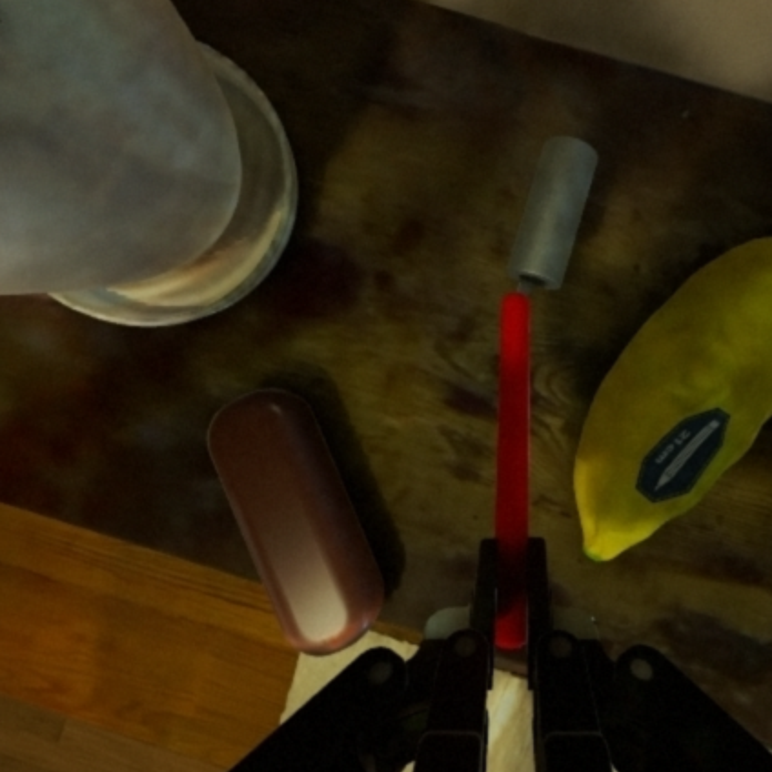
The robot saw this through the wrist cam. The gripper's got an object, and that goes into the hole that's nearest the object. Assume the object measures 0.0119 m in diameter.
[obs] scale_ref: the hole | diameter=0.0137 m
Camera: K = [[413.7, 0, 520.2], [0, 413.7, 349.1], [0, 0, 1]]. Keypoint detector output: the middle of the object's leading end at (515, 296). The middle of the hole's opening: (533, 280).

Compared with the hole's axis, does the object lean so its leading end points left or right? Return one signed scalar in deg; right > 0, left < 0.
-14
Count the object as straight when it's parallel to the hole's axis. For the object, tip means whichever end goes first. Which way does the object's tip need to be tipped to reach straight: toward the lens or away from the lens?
Toward the lens, by 18°.
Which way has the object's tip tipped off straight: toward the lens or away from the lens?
Away from the lens, by 18°.
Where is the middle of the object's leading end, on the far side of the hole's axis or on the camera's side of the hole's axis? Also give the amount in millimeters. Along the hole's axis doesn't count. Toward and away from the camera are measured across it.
Unclear from this view: probably between 10 mm to the camera's side and 6 mm to the far side. I'd look again from closer, or from another side.
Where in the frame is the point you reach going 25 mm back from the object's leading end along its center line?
(514, 351)
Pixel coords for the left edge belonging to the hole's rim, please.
(518, 275)
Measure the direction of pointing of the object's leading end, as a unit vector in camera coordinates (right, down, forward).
[0.01, -0.94, 0.33]
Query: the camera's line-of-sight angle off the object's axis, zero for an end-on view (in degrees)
63
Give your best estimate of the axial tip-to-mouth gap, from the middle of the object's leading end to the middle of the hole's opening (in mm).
10
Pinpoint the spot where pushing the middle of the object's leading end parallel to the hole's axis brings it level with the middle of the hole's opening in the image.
(522, 274)
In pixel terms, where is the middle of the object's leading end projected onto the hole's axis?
(526, 301)
